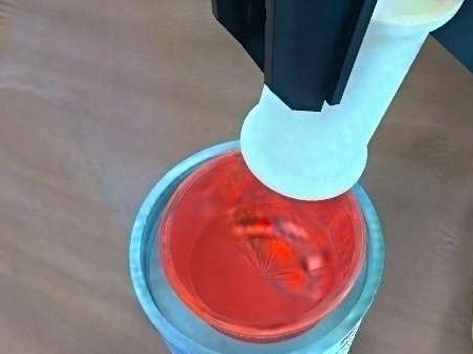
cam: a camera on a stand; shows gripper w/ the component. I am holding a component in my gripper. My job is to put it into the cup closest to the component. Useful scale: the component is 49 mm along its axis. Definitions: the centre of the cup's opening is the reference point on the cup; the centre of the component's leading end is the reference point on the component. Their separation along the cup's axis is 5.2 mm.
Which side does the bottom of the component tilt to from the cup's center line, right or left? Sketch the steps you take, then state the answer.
Bottom at [302, 148]
10 mm back along its center line: [314, 119]
If it were straight, that would be at [304, 122]
The difference has a component of 10.1 px right
At about 4.7 px/mm, that's 10.1 / 4.7 = 2.1 mm
Its tail end leans asin(2.1 / 10) = 12° that way, so its bottom points left
So: Left
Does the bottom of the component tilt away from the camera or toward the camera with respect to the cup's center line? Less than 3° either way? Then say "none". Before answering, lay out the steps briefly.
Bottom at [302, 148]
10 mm back along its center line: [314, 119]
If it were straight, that would be at [304, 122]
The difference has a component of 3.4 px away from the camera
At about 3.86 px/mm, that's 3.4 / 3.86 = 0.9 mm
Its tail end leans asin(0.9 / 10) = 5° that way, so its bottom points toward the camera
So: Toward
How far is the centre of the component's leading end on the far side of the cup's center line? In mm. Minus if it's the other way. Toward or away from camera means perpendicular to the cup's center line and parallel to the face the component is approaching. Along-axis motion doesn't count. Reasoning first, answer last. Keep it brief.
Bottom at [302, 148], cup at [260, 233]
Gap along the axis ≈ 5.2 mm
Pushed straight in, it lands at [301, 160]
Its miss has a component of 73.2 px away from the camera
Scale that way ≈ 3.76 px/mm
Offset = 73.2 / 3.76 = 19.5 mm
So: 19.5
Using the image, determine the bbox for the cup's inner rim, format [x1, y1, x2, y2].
[167, 153, 355, 322]
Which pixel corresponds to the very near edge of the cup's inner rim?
[257, 323]
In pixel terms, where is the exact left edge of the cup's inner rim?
[167, 232]
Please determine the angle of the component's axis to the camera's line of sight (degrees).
41°
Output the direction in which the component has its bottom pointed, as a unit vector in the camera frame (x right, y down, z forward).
[-0.10, 0.44, 0.89]
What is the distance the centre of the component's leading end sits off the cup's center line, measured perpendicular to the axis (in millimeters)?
21.4 mm
